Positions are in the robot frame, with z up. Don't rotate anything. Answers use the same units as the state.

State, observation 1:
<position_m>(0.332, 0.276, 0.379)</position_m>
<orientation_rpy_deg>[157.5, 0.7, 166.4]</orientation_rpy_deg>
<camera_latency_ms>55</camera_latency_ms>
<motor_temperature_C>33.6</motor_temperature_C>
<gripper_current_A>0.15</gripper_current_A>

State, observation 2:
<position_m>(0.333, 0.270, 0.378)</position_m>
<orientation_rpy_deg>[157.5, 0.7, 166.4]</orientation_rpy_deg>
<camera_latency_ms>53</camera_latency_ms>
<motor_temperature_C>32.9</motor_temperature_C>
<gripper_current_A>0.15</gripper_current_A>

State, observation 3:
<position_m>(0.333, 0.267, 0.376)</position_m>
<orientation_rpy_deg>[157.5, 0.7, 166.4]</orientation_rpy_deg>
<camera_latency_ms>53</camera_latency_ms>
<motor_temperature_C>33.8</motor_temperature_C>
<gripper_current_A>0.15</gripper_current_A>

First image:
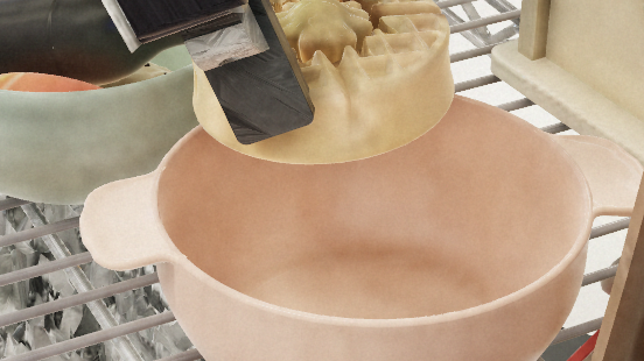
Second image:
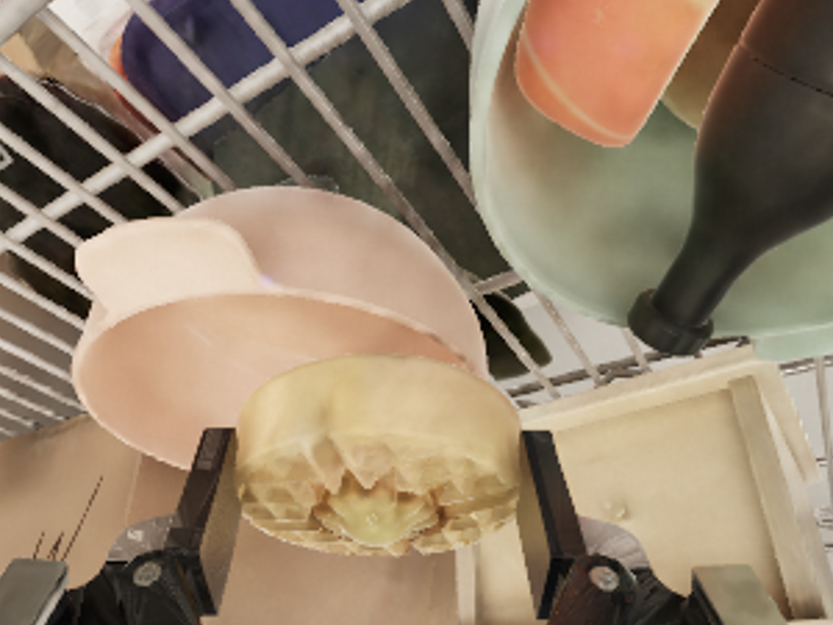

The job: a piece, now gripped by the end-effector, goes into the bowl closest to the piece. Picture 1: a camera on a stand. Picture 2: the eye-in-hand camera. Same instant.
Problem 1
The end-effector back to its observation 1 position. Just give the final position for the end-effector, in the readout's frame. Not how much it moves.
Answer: (0.332, 0.276, 0.379)
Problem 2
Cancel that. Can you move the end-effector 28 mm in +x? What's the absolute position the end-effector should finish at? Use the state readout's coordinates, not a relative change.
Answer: (0.361, 0.267, 0.376)
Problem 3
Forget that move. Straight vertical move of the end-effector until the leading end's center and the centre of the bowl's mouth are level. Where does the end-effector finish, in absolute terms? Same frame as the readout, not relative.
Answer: (0.333, 0.267, 0.364)
